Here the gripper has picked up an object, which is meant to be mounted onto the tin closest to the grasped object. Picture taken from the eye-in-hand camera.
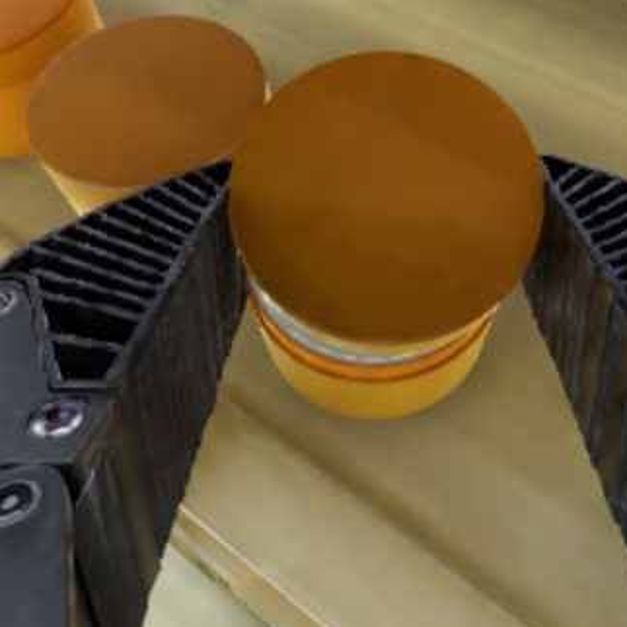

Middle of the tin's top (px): (373, 241)
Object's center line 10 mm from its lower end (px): (385, 188)
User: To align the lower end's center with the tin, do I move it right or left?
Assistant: Left
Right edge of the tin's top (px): (504, 242)
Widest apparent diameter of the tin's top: 260 px
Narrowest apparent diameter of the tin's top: 221 px
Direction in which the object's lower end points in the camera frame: [0.02, 0.33, 0.94]
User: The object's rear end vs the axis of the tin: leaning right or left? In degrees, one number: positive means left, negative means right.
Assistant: 1
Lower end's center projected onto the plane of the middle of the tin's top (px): (384, 241)
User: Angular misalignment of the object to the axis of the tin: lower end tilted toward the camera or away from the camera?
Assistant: Away
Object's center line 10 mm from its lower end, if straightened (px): (385, 174)
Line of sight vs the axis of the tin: 32°
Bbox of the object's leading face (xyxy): [240, 81, 530, 355]
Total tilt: 15°
